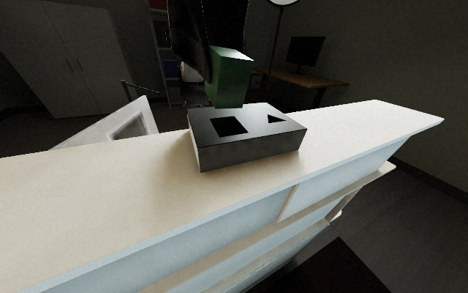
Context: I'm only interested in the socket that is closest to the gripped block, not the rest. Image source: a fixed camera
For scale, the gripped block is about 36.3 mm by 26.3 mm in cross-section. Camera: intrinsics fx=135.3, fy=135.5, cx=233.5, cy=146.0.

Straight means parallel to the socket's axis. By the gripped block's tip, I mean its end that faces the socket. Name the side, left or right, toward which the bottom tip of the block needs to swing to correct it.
right
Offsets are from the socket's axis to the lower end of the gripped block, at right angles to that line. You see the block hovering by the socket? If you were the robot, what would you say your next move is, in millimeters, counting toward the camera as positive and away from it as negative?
+7.0 mm
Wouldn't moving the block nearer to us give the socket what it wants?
Yes
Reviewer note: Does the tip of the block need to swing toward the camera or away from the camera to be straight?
The tip needs to swing 6° toward the camera.
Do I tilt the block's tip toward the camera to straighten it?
Yes.
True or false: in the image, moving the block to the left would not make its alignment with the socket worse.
False
